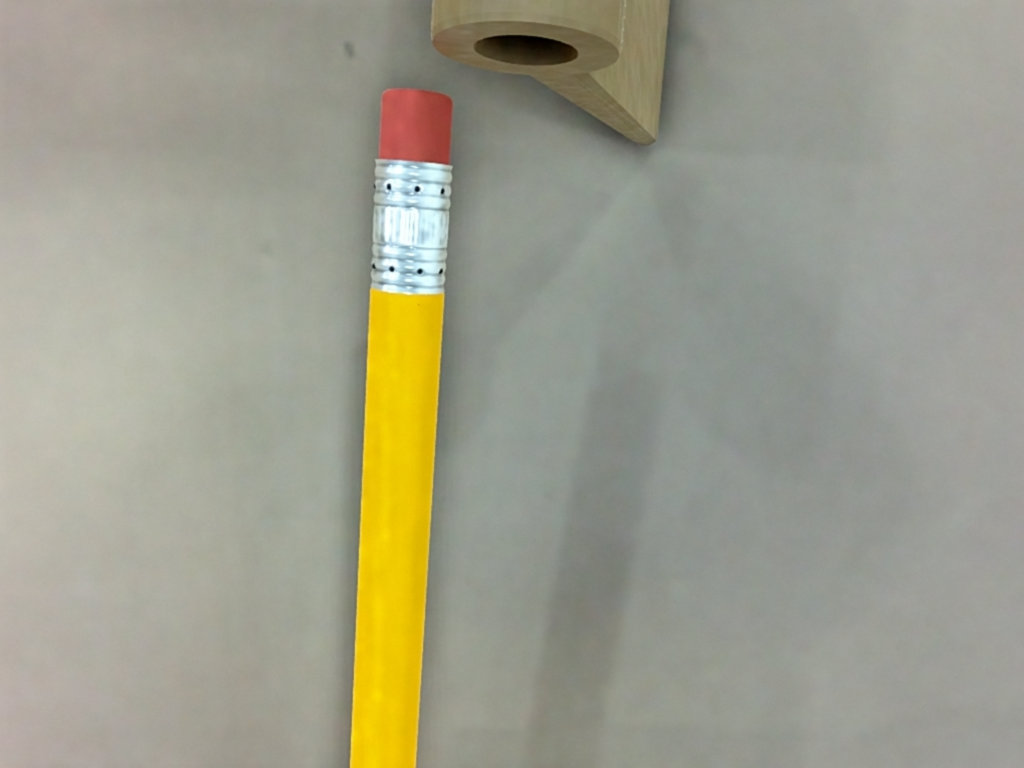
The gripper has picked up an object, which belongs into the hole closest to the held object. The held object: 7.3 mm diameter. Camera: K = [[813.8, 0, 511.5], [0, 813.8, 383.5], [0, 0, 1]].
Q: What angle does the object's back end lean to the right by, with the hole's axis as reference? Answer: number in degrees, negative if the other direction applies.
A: -0.1

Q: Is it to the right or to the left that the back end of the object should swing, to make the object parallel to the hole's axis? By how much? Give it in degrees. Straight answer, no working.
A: 0.1° right

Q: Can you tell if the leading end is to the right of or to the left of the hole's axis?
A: left

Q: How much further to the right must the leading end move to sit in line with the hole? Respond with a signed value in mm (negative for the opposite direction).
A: +9.3

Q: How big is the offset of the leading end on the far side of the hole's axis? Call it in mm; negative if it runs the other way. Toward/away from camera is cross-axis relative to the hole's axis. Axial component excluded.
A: +8.0

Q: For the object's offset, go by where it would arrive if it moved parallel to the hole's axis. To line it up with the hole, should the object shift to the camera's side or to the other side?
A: the camera's side

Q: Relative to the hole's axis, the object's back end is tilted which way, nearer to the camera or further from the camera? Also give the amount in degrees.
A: 5.2° further

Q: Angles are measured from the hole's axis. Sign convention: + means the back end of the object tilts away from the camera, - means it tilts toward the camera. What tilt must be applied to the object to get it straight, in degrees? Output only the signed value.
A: -5.2

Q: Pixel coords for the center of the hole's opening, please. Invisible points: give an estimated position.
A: [525, 51]

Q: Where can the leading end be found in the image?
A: [417, 93]

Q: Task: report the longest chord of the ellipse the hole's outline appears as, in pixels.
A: 106

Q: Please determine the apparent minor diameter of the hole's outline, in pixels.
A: 30

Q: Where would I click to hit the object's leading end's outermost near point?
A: [415, 88]

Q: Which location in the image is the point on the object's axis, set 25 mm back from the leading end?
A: [404, 355]

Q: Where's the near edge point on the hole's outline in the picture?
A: [530, 35]

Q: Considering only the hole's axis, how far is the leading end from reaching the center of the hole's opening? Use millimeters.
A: 2.5 mm

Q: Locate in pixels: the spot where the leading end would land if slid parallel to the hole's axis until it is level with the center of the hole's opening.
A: [419, 65]

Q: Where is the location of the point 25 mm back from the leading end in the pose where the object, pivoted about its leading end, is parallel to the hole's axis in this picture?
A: [403, 359]
